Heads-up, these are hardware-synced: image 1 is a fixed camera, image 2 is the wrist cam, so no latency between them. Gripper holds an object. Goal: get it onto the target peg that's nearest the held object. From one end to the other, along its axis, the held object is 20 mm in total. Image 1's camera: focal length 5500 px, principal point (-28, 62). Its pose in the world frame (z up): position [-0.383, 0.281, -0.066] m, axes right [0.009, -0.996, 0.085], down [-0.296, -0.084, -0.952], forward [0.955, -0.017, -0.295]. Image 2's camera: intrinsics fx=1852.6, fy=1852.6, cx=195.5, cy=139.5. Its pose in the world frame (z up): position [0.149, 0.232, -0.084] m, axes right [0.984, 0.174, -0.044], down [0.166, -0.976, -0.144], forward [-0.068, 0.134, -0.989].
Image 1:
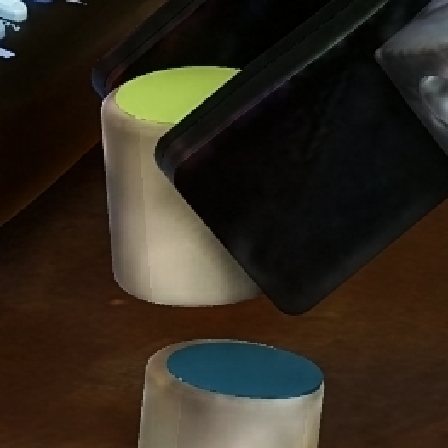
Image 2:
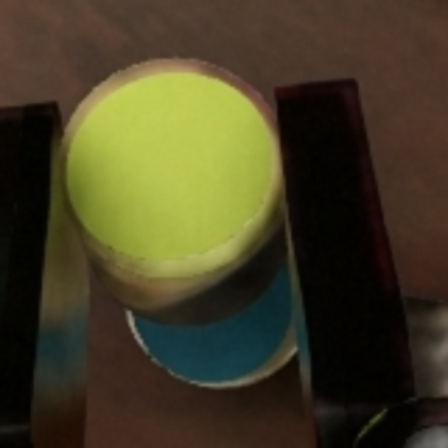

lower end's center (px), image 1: (205, 274)
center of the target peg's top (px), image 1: (235, 365)
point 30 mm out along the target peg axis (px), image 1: (265, 86)
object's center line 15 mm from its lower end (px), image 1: (195, 135)
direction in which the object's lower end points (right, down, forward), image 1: [0.08, 0.94, 0.34]
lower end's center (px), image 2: (187, 228)
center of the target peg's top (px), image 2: (218, 289)
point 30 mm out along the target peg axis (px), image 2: (206, 264)
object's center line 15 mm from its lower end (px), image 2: (174, 179)
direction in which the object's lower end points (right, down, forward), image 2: [0.06, 0.31, 0.95]
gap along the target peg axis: 10.7 mm
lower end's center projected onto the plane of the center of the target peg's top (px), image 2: (193, 239)
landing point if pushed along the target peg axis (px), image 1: (195, 373)

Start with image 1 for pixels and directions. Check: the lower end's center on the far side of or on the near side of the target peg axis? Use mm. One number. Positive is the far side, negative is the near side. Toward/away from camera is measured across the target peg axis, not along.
-3.5

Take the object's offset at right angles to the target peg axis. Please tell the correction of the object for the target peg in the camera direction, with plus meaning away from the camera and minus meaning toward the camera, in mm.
+3.5 mm

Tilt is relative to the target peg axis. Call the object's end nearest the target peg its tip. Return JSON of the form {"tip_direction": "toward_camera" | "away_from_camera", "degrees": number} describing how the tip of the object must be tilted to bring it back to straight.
{"tip_direction": "toward_camera", "degrees": 3.6}

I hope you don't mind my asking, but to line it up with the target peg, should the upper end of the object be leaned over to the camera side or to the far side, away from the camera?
Far side

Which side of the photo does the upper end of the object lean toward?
The left.

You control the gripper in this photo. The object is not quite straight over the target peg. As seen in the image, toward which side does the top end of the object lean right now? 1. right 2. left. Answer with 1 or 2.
2

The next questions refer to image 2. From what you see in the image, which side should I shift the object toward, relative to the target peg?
The right

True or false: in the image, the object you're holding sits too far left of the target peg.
True
